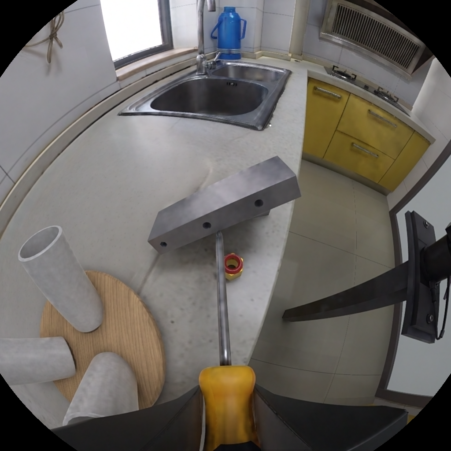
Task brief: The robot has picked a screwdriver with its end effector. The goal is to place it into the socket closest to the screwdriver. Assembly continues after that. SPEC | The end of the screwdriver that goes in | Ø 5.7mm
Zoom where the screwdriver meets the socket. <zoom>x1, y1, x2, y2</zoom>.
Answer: <zoom>180, 190, 280, 290</zoom>
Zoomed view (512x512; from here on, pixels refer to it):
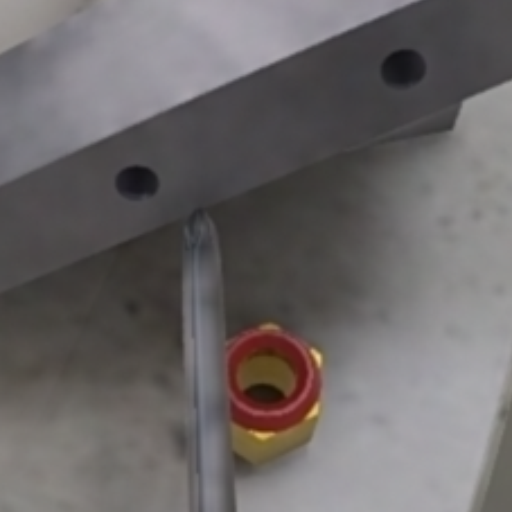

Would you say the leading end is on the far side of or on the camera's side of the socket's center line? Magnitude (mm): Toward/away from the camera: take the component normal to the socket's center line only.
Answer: 4.8 mm to the far side

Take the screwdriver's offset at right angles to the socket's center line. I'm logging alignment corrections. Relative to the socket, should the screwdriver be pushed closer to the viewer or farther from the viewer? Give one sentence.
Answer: It should be pushed closer to the viewer.

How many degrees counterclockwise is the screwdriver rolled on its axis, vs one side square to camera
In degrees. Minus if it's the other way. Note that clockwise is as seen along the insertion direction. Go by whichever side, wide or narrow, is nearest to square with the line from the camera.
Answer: 26

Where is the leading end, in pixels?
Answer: (199, 208)

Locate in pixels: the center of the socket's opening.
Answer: (137, 183)

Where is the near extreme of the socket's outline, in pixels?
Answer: (136, 165)

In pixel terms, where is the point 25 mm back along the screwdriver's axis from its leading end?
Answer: (204, 324)

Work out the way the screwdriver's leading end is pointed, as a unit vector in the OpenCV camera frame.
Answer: [-0.05, -0.63, 0.78]

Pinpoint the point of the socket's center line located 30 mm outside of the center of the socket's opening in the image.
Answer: (133, 324)

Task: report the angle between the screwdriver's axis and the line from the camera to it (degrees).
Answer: 40

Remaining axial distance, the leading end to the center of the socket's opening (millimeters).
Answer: 0.5 mm

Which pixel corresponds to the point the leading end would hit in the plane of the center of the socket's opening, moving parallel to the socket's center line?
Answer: (199, 206)

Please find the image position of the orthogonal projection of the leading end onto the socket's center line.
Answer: (137, 185)

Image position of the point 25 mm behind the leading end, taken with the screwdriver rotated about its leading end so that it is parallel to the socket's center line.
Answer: (205, 323)

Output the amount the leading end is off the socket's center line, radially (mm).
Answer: 10.9

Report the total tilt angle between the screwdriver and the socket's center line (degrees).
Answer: 1
